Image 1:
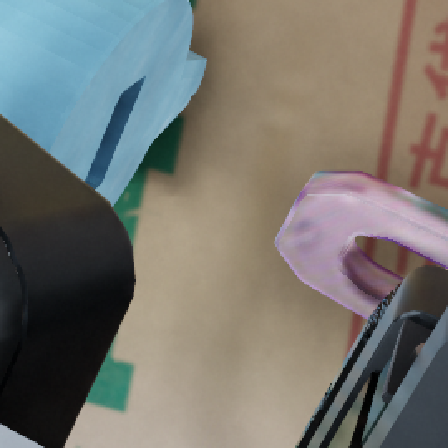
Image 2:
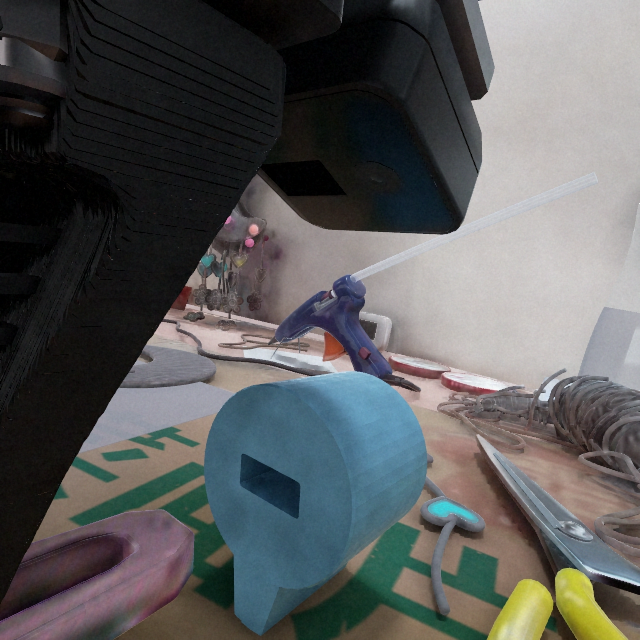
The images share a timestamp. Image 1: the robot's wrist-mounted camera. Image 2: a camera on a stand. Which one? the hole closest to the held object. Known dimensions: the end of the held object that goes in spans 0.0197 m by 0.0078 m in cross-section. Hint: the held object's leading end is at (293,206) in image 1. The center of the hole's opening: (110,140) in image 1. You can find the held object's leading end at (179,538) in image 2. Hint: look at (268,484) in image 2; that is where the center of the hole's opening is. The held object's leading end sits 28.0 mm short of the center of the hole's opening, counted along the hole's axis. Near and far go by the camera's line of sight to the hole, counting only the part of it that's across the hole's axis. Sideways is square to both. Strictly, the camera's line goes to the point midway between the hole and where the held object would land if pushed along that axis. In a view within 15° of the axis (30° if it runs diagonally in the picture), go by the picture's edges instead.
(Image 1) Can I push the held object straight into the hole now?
No. Swing the held object's rear end 2° towards the camera, pivoting on its leading end. Shift the held object 3.3 mm down in the image and 0.5 mm away from the camera. Then push it straight in.
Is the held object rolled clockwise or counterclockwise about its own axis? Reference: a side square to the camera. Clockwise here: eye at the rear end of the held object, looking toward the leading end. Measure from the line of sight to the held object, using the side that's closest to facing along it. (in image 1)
Counterclockwise
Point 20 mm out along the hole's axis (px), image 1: (235,202)
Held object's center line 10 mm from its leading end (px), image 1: (353,237)
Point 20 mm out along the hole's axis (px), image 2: (202,512)
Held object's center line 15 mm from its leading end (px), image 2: (98,575)
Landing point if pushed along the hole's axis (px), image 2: (277,493)
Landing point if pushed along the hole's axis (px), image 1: (120,120)
